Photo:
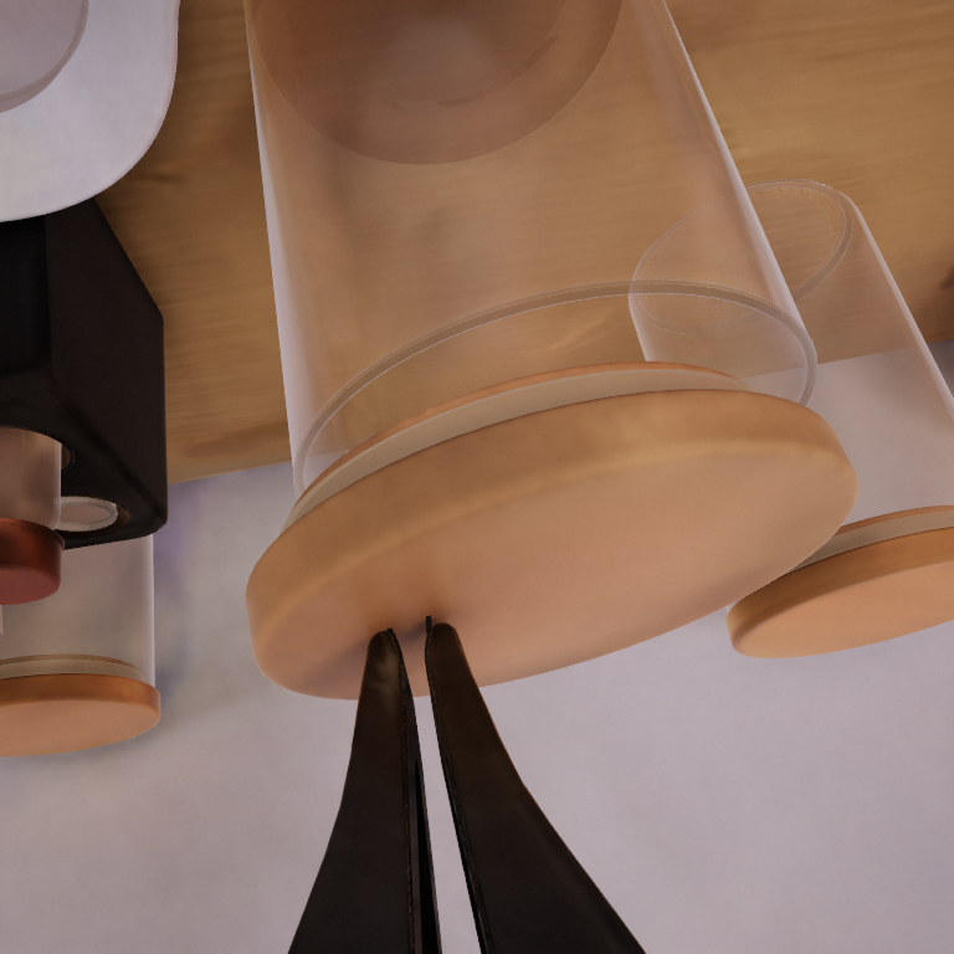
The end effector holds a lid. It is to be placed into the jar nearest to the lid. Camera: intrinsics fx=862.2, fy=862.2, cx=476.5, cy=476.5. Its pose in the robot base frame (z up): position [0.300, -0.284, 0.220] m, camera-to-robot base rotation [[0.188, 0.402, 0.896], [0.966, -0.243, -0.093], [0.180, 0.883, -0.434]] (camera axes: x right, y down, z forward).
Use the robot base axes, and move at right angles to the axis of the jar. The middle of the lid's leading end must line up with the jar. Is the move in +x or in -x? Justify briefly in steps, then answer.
Move right ≈ 6.9 mm, along [0.02, 1.00, 0.00]
Move away from the camera ≈ 4.9 mm, along [1.00, -0.02, 0.00]
x: 6.9 × 0.02 + 4.9 × 1.0 = 5.0 mm
Final answer: +x

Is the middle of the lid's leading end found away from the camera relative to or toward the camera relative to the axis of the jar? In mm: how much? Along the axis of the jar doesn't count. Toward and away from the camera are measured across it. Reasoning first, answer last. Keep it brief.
Leading end at [530, 502], jar at [556, 456]
Gap along the axis ≈ 10.4 mm
Pushed straight in, it lands at [518, 453]
Its miss has a component of 11.3 px toward the camera
Scale that way ≈ 2.31 px/mm
Offset = 11.3 / 2.31 = 4.9 mm
Final answer: toward, 4.9 mm

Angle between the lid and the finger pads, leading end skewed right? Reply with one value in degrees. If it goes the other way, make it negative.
-2

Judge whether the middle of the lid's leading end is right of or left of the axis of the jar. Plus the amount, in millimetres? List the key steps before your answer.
Leading end at [530, 502], jar at [556, 456]
Gap along the axis ≈ 10.4 mm
Pushed straight in, it lands at [518, 453]
Its miss has a component of 35.9 px left
Scale that way ≈ 5.24 px/mm
Offset = 35.9 / 5.24 = 6.9 mm
Final answer: left, 6.9 mm

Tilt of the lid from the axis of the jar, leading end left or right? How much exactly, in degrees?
left, 3°

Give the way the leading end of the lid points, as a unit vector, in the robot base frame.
[0.00, -0.05, -1.00]

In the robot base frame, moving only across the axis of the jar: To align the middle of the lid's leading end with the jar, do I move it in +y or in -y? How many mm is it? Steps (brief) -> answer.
Move right ≈ 6.9 mm, along [0.02, 1.00, 0.00]
Move away from the camera ≈ 4.9 mm, along [1.00, -0.02, 0.00]
y: 6.9 × 1.0 + 4.9 × -0.02 = 6.8 mm
Final answer: +y, 6.8 mm

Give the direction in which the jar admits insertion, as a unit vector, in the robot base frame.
[0.00, 0.00, -1.00]

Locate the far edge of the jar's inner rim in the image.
[573, 541]

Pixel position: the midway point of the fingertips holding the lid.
[412, 645]

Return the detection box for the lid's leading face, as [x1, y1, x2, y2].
[284, 358, 768, 597]

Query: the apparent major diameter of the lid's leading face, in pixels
502 px

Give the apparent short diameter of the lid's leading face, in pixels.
202 px

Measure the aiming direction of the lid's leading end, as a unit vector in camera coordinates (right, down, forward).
[-0.23, -0.87, 0.44]

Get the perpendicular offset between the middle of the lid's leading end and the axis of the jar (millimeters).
8.4 mm
